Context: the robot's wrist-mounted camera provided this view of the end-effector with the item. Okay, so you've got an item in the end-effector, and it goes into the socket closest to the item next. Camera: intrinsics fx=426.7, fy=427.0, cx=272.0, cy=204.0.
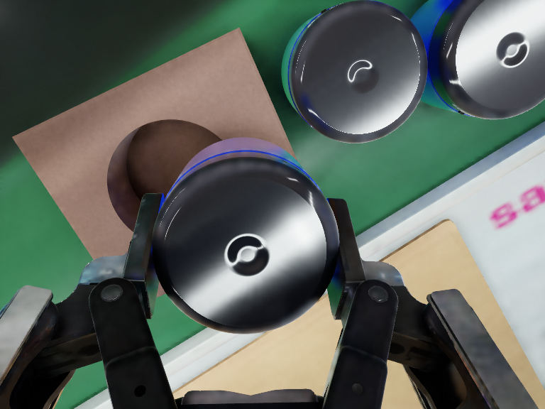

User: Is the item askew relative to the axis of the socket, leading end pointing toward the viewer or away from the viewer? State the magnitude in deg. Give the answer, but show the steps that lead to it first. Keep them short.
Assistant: Leading end at [244, 207]
50 mm back along its center line: [247, 251]
If it were straight, that would be at [243, 262]
The difference has a component of 11.4 px toward the viewer
At about 2.94 px/mm, that's 11.4 / 2.94 = 3.9 mm
Its back end leans asin(3.9 / 50) = 4° that way, so its leading end points away from the viewer
Answer: 4 degrees away
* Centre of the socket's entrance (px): [175, 187]
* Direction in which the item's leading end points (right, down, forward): [-0.08, -0.26, 0.96]
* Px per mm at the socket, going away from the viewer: 2.1
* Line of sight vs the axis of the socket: 19 degrees
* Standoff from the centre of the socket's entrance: 15.8 mm
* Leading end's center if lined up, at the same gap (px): [169, 198]
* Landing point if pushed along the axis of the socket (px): [244, 196]
